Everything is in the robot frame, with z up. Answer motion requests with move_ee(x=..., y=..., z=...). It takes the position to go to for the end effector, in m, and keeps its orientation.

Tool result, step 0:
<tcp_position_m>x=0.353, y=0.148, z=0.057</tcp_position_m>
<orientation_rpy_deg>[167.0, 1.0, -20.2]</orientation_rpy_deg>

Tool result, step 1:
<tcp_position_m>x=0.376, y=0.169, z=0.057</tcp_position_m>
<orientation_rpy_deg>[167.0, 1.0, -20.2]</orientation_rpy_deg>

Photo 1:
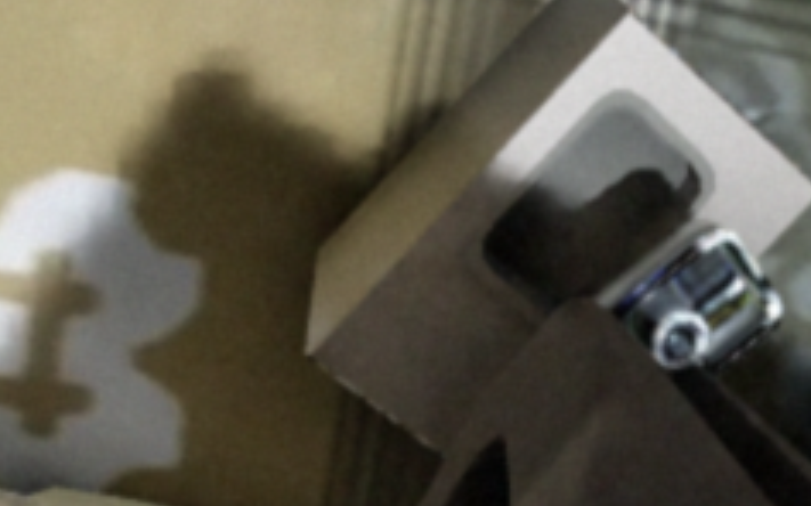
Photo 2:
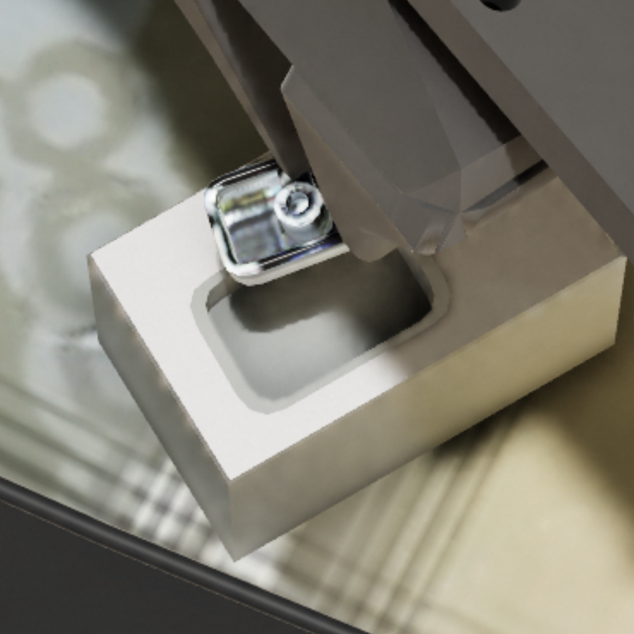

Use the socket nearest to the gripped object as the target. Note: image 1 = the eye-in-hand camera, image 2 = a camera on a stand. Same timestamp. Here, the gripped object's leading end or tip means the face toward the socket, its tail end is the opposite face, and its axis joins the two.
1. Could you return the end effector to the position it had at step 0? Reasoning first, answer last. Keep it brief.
Now at x=0.376, y=0.169, z=0.057
Move by x=-0.023, y=-0.021, z=0.000
x: 0.376 - 0.023 = 0.353
y: 0.169 - 0.021 = 0.148
z: 0.057 + 0.000 = 0.057
=> move_ee(x=0.353, y=0.148, z=0.057)
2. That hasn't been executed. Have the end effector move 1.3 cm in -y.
move_ee(x=0.376, y=0.156, z=0.057)
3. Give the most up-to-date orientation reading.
[167.0, 1.0, -20.2]
